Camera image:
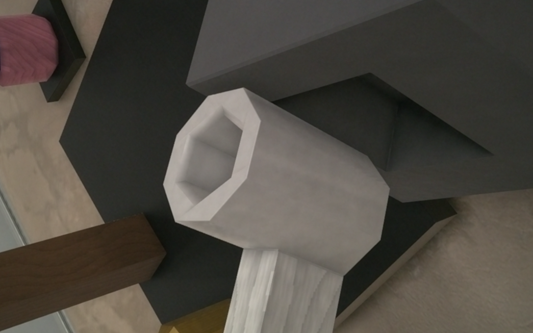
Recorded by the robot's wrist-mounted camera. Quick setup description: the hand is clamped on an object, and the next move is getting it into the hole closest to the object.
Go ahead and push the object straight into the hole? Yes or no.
No. Swing the object's rear end 3 degrees towards the camera, pivoting on its leading end. Shift the object 20.5 mm right and 3.6 mm away from the camera. Then push it straight in.

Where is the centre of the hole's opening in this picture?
(379, 129)

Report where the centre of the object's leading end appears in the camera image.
(291, 127)

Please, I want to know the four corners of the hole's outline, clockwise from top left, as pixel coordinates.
(265, 103), (370, 72), (495, 155), (386, 172)

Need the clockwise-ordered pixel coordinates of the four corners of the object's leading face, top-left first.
(203, 96), (247, 85), (373, 156), (327, 160)

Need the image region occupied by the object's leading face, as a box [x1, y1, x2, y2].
[203, 85, 373, 160]

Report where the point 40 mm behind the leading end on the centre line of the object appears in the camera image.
(253, 293)

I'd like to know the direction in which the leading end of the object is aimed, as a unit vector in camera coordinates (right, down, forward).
[0.24, -0.93, 0.27]

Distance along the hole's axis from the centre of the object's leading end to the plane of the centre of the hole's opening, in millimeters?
5.1 mm

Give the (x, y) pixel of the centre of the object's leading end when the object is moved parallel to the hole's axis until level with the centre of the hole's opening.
(295, 107)

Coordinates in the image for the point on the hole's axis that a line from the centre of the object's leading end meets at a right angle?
(376, 148)

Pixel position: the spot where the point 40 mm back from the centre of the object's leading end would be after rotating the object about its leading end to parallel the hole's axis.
(255, 292)
